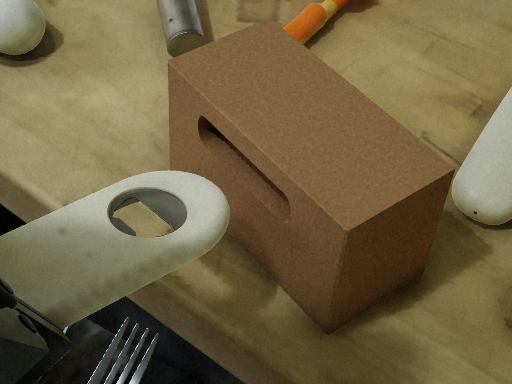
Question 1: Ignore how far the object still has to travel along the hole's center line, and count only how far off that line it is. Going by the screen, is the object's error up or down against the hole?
The error is down on the screen.
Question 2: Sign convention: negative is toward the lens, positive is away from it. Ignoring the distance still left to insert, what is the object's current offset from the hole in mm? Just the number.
1
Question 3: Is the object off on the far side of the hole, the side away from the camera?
Yes
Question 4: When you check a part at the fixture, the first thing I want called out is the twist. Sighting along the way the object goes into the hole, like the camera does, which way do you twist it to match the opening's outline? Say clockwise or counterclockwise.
clockwise
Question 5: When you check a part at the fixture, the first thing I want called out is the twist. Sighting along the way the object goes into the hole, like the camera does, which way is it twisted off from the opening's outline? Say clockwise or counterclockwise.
counterclockwise
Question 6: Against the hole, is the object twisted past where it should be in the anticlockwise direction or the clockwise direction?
anticlockwise
